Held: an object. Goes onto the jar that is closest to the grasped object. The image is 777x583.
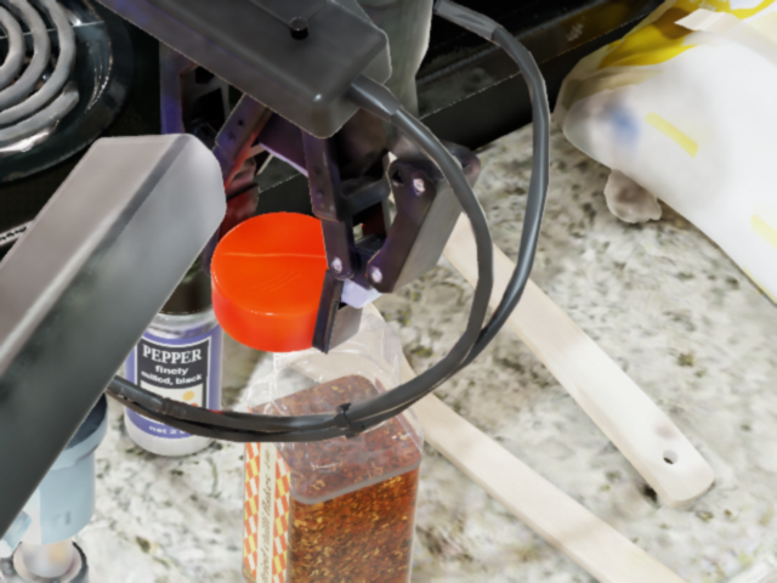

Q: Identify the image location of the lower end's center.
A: [284, 300]
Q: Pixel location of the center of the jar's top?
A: [338, 350]
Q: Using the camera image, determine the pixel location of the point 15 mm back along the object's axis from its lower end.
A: [283, 274]
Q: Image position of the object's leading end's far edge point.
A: [287, 247]
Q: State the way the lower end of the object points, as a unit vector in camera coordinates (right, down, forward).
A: [0.00, 0.67, 0.74]
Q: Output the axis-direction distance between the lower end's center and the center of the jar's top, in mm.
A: 5.9
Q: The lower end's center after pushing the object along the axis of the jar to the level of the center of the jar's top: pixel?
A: [283, 311]
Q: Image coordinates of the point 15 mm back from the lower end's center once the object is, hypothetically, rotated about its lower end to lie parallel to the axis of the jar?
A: [285, 272]
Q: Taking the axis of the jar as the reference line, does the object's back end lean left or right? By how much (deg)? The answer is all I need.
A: 4° left
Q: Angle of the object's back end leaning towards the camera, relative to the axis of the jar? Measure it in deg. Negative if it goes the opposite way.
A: 5
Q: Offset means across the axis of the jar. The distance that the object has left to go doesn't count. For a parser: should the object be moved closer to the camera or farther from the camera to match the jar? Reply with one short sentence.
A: It should be moved closer to the camera.
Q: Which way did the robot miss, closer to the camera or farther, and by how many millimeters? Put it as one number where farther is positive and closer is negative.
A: +19.9 mm
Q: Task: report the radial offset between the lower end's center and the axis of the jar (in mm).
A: 30.0
